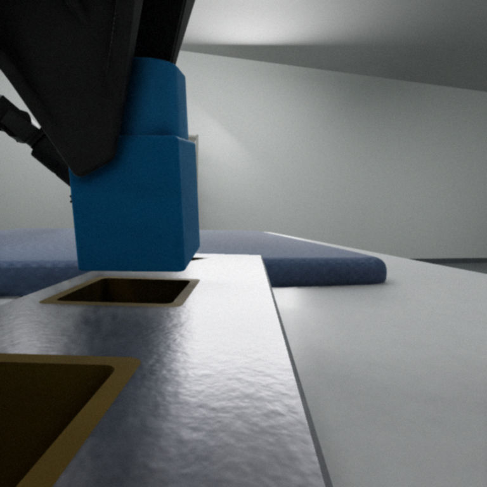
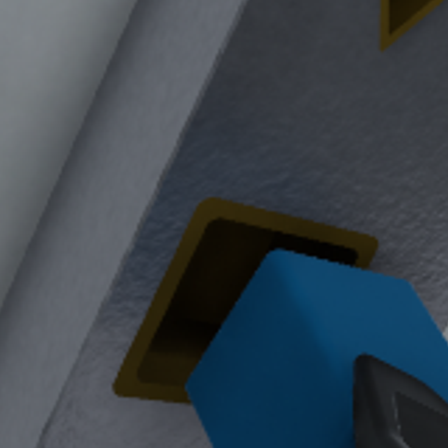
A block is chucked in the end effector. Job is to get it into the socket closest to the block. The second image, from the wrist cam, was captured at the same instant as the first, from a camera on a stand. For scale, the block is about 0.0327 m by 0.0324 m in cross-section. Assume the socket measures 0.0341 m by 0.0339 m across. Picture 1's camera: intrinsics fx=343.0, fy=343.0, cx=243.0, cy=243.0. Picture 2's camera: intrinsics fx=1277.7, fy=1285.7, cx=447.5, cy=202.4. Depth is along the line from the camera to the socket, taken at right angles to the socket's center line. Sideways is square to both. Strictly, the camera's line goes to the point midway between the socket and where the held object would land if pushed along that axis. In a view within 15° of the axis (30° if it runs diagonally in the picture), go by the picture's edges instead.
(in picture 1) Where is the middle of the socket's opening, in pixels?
(132, 289)

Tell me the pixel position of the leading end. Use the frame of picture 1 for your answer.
(146, 256)

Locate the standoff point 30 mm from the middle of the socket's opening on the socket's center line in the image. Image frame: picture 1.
(132, 199)

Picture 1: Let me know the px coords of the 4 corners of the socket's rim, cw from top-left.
(53, 300), (103, 278), (191, 280), (171, 303)

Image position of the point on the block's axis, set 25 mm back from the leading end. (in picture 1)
(141, 182)

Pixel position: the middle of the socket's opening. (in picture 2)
(250, 313)

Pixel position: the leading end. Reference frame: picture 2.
(299, 334)

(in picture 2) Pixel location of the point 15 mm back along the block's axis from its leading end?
(331, 391)

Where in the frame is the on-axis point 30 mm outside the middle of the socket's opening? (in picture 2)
(325, 409)

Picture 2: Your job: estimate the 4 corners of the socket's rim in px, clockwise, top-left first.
(211, 215), (361, 250), (285, 400), (132, 381)

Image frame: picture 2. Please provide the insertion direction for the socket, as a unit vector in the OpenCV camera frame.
[-0.53, -0.47, 0.71]

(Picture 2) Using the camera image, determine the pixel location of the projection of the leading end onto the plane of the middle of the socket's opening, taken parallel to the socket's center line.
(274, 303)

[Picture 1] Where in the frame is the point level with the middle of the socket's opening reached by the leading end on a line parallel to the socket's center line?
(146, 287)

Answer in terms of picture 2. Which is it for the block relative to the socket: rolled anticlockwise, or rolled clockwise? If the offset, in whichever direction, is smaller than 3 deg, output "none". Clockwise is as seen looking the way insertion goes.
none

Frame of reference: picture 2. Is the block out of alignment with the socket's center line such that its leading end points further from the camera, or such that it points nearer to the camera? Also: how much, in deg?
3.5 deg nearer

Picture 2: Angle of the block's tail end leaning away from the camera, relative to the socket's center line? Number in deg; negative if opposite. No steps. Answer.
+3.5

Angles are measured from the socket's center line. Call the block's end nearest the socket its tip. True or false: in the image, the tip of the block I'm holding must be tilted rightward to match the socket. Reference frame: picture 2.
False

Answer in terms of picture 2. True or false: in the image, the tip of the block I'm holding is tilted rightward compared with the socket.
True

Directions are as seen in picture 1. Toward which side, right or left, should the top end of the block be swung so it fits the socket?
right
